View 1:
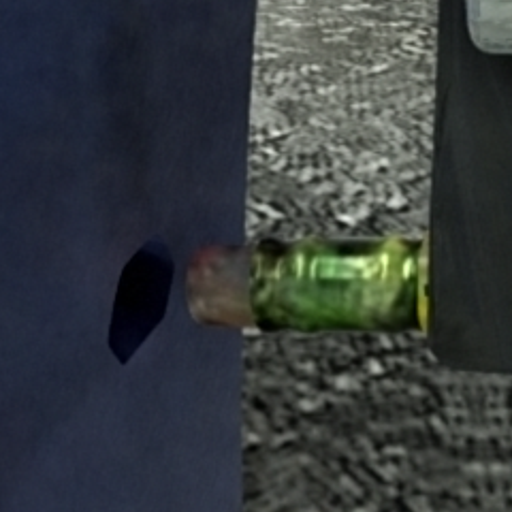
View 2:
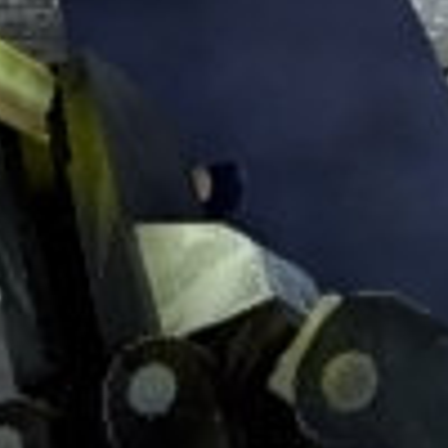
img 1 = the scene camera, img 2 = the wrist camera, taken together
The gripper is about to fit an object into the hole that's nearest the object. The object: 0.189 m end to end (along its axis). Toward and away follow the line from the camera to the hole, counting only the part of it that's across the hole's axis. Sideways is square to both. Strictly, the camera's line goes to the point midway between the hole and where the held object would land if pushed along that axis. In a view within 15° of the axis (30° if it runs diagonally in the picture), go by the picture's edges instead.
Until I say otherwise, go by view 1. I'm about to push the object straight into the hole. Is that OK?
No. Swing the object's rear end 16 degrees toward the bottom of the picture, pivoting on its leading end. Shift the object 2 mm toward the bottom of the picture. Then guide it straight in.
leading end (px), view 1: (197, 286)
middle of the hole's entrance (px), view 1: (142, 302)
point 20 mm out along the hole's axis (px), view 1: (379, 376)
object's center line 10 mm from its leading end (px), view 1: (322, 285)
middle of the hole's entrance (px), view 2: (212, 189)
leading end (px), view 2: (193, 188)
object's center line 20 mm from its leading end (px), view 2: (120, 148)
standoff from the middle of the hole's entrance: 4 mm
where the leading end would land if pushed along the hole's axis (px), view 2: (203, 202)
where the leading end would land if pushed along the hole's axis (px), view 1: (152, 272)
